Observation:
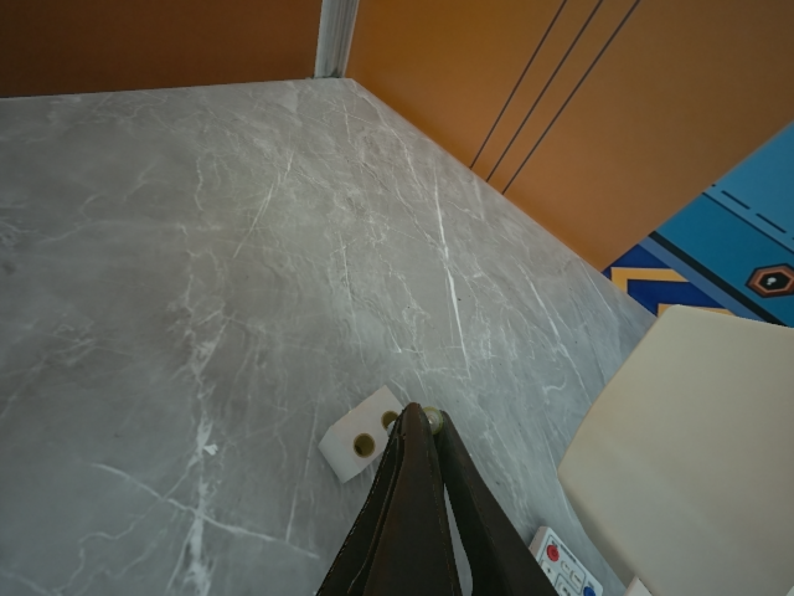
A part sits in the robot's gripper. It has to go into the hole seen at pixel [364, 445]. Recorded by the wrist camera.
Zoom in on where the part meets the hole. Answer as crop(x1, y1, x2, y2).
crop(320, 370, 450, 500)
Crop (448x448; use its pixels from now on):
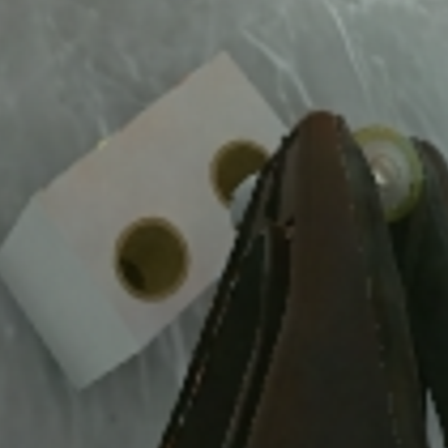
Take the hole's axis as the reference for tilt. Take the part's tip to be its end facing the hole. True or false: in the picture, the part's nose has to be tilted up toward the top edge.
False
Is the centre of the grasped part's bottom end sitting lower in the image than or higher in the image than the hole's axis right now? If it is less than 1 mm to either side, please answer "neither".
neither
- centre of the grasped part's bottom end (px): [262, 212]
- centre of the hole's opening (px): [152, 258]
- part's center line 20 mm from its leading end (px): [310, 196]
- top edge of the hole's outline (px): [154, 223]
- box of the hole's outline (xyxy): [119, 223, 183, 294]
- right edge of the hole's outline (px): [183, 261]
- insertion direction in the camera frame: [-0.32, 0.57, 0.75]
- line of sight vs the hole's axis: 18°
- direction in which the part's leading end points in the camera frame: [-0.31, 0.46, 0.83]
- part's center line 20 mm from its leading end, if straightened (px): [312, 173]
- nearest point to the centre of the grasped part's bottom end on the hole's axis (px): [209, 206]
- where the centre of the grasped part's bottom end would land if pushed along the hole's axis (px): [198, 263]
